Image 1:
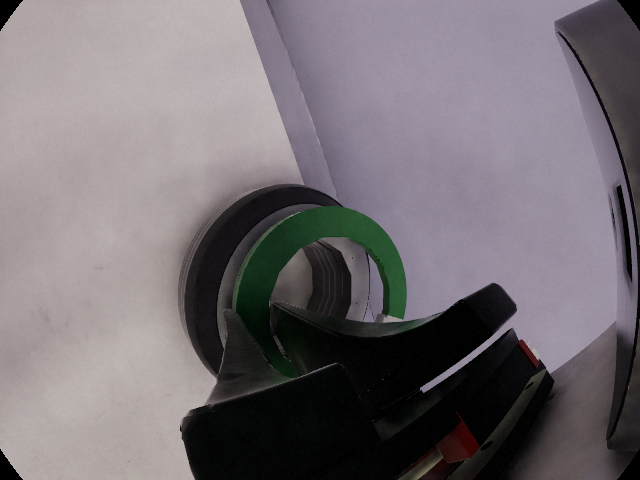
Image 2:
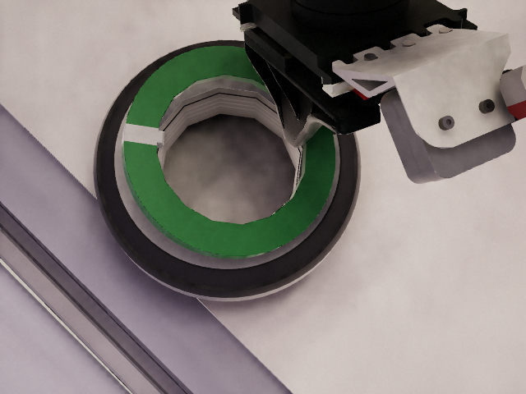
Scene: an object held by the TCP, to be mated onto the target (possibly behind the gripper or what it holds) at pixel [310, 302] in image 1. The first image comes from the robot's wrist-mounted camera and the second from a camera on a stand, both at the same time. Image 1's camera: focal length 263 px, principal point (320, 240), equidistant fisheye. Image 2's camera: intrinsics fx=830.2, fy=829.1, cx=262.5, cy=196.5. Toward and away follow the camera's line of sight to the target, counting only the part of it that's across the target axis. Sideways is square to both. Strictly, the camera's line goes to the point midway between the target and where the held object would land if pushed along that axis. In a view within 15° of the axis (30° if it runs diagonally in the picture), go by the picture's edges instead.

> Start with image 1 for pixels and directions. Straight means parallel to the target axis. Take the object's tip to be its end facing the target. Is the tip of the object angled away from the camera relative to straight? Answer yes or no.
yes
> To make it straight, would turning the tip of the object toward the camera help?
Yes
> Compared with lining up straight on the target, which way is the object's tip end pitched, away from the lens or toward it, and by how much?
Away from the lens, 14°
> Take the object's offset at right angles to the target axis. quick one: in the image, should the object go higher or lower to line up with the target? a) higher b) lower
b
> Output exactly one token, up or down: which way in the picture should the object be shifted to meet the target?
down
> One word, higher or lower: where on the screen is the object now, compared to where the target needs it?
higher
